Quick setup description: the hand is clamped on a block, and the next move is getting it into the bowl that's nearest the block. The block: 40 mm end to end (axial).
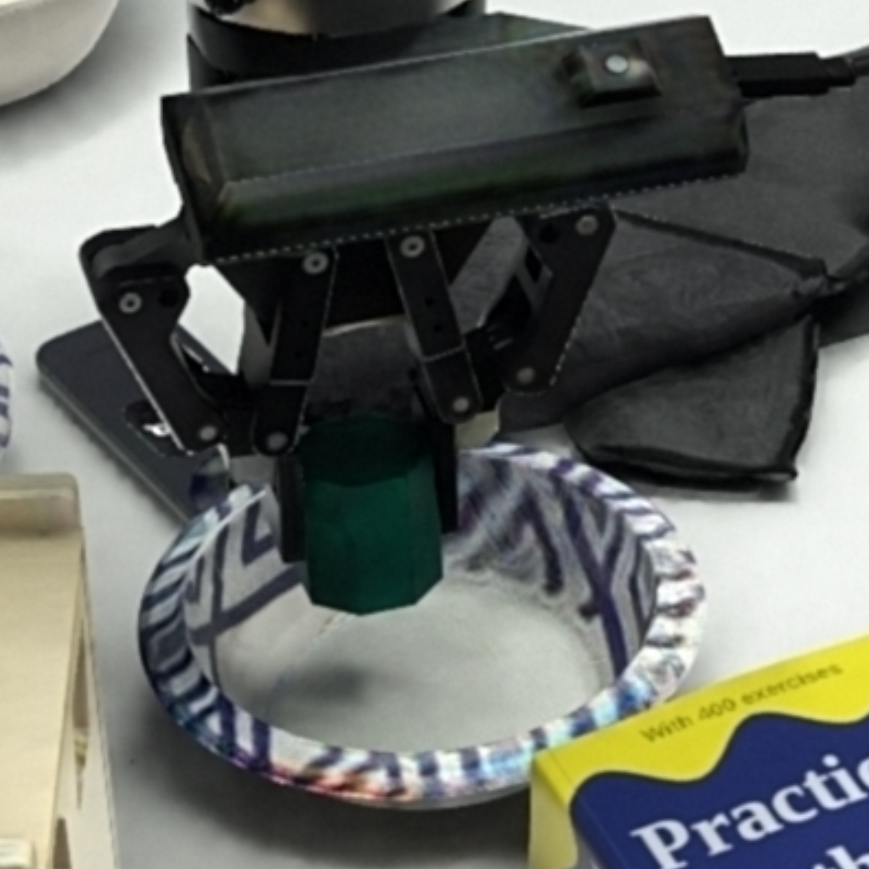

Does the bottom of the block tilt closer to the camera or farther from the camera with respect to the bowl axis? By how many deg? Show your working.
Bottom at [370, 578]
30 mm back along its center line: [361, 481]
If it were straight, that would be at [365, 490]
The difference has a component of 9.8 px farther from the camera
At about 2.3 px/mm, that's 9.8 / 2.3 = 4.3 mm
Its top leans asin(4.3 / 30) = 8° that way, so its bottom points closer to the camera
=> Closer, 8°
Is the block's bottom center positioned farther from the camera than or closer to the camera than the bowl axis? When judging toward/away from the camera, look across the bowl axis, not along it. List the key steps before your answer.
Bottom at [370, 578], bowl at [420, 597]
Gap along the axis ≈ 3.4 mm
Pushed straight in, it lands at [371, 588]
Its miss has a component of 12.3 px farther from the camera
Scale that way ≈ 2.34 px/mm
Offset = 12.3 / 2.34 = 5.3 mm
=> Farther
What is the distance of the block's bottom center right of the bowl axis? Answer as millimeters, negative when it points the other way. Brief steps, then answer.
Bottom at [370, 578], bowl at [420, 597]
Gap along the axis ≈ 3.4 mm
Pushed straight in, it lands at [371, 588]
Its miss has a component of 48.3 px left
Scale that way ≈ 3.71 px/mm
Offset = 48.3 / 3.71 = 13.0 mm
=> -13.0
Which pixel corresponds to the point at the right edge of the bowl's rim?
[656, 584]
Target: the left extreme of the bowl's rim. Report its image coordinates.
[183, 611]
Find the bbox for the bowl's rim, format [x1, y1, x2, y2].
[185, 454, 655, 752]
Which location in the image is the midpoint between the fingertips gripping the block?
[363, 534]
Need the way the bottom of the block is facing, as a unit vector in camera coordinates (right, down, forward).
[0.06, 0.86, 0.50]
